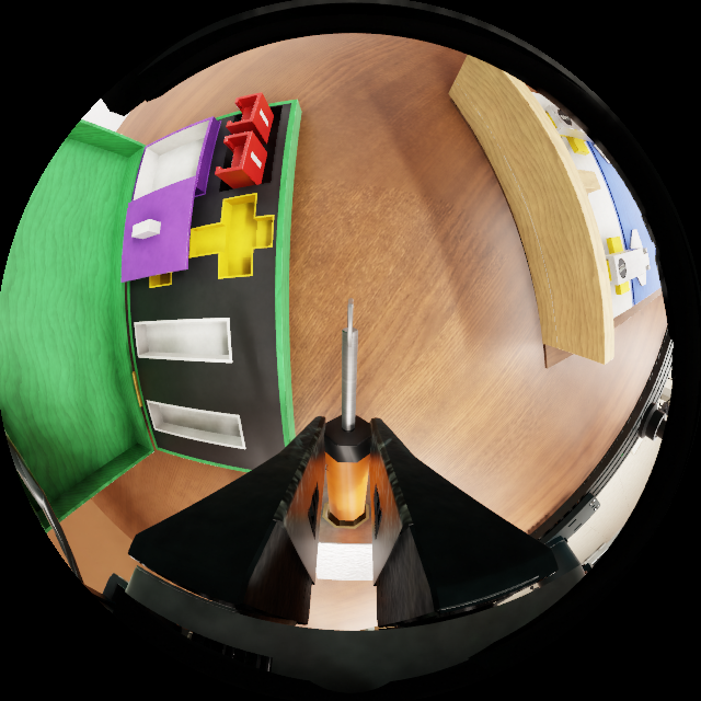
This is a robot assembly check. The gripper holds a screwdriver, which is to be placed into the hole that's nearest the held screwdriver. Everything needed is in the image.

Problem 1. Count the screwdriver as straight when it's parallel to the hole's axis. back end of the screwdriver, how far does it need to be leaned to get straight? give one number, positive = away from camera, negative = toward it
+11°
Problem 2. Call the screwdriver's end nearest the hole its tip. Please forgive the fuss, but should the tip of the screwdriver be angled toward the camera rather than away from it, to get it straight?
Yes
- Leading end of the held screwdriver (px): (346, 507)
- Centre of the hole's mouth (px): (346, 511)
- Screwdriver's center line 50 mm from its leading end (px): (348, 446)
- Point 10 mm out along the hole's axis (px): (346, 499)
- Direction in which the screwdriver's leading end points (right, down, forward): [-0.02, 0.92, 0.39]
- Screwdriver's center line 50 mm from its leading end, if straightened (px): (347, 432)
